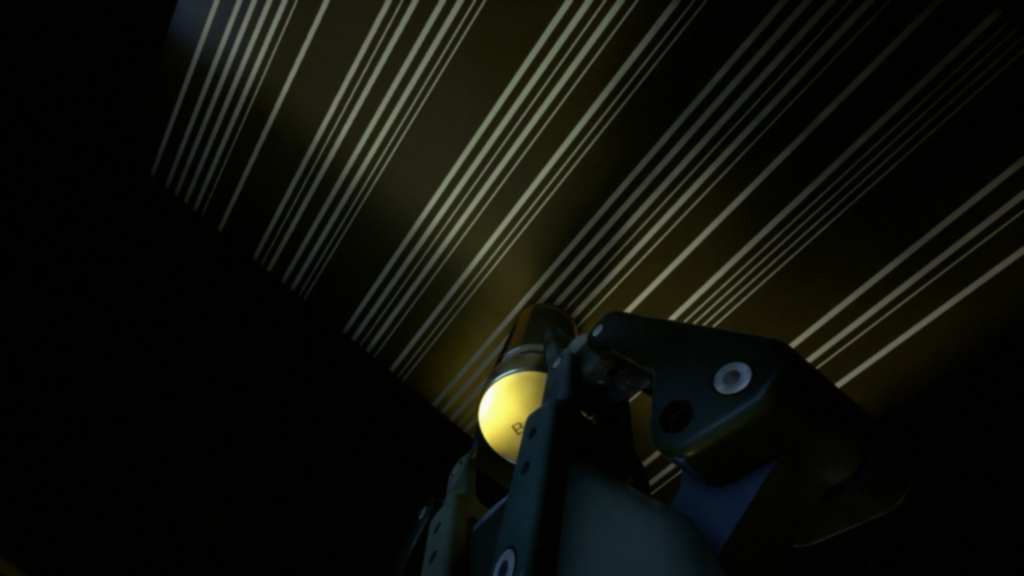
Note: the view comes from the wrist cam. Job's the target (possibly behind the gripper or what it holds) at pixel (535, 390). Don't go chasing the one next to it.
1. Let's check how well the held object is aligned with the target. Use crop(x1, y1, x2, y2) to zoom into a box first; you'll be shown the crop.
crop(460, 280, 630, 450)
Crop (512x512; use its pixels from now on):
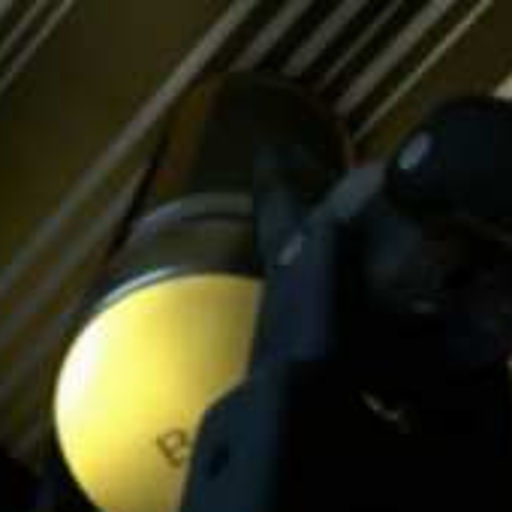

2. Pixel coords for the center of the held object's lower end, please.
(219, 362)

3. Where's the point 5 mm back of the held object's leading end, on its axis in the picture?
(219, 383)

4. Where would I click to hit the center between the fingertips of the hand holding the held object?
(219, 283)

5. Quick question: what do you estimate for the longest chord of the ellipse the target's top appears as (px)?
283 px

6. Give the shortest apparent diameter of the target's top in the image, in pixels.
249 px

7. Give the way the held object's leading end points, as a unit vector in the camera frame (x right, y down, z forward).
[0.09, -0.22, 0.97]

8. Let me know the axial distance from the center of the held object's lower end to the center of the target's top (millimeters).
8.6 mm

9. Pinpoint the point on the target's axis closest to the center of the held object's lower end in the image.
(223, 365)

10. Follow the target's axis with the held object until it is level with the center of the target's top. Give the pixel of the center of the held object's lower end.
(225, 330)

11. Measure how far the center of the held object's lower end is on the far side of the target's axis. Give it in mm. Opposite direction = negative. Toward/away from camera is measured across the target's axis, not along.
-0.3

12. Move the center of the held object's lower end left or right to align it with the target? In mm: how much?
right, 0.6 mm
